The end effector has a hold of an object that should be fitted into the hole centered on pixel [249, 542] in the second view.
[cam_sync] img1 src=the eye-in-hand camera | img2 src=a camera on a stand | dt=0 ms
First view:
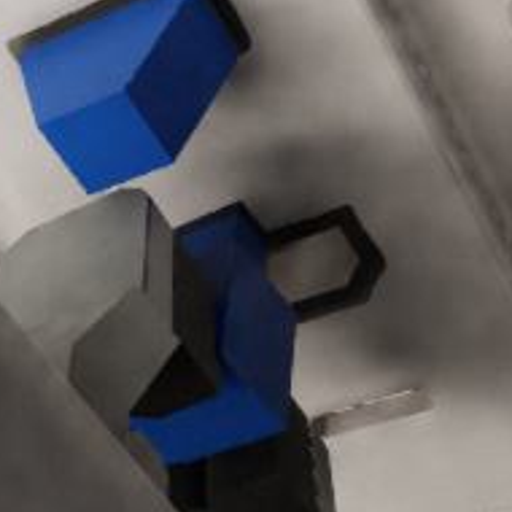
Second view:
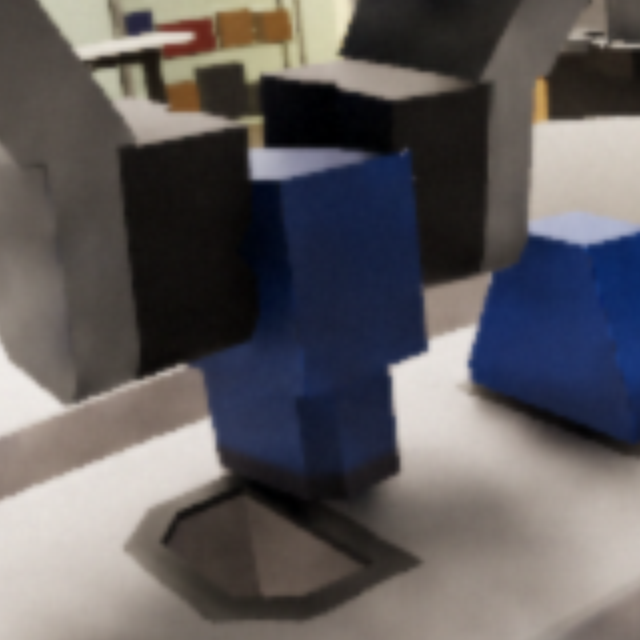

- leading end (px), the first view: (201, 247)
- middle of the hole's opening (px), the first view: (286, 277)
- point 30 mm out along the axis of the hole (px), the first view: (277, 487)
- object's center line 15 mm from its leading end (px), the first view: (183, 341)
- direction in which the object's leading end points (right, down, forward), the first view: [0.12, -0.59, 0.80]
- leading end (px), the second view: (299, 465)
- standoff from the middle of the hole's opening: 1 mm
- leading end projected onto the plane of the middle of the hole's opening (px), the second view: (301, 475)
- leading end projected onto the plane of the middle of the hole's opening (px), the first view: (202, 242)
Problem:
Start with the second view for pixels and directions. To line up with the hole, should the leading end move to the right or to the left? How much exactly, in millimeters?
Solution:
left, 5 mm
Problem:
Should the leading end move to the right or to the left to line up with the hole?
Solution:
left
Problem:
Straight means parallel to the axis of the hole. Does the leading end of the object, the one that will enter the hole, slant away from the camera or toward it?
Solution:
toward
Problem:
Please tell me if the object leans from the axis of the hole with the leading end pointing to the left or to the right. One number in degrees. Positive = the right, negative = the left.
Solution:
0
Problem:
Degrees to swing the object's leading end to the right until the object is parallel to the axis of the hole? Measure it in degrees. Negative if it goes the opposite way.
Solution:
0
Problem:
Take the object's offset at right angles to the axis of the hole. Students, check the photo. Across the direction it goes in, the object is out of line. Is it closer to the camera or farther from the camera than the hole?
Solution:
Farther
